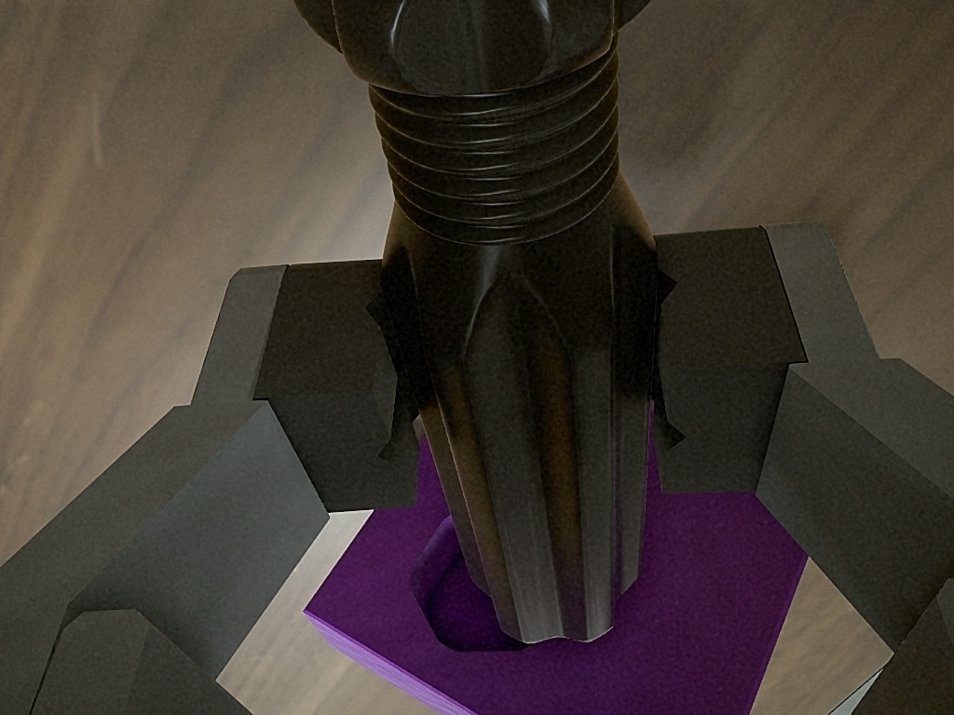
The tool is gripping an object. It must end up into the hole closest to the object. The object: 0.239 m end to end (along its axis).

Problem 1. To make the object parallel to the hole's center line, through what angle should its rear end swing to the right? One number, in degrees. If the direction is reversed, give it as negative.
0
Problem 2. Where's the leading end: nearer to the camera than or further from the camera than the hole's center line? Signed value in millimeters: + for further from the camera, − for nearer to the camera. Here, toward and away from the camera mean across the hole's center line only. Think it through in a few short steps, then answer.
Leading end at (556, 577), hole at (489, 575)
Gap along the axis ≈ 6.6 mm
Pushed straight in, it lands at (558, 594)
Its miss has a component of 31.3 px nearer to the camera
Scale that way ≈ 6.64 px/mm
Offset = 31.3 / 6.64 = 4.7 mm
So: -4.7
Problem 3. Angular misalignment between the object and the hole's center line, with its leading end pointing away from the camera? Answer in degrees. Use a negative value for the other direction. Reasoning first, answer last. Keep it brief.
If it were straight, the object would be seen about 22° from end-on
It's seen about 25° from end-on
Its rear end leans 25 - 22 = 3° further from the camera, so its leading end points nearer to the camera
So: -3
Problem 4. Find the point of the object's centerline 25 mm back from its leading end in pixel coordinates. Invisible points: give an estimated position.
(544, 480)
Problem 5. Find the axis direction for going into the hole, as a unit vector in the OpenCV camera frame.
[0.12, 0.60, 0.79]
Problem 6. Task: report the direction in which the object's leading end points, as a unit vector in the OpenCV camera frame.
[0.13, 0.65, 0.75]
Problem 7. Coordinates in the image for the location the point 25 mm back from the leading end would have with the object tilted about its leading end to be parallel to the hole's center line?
(547, 492)
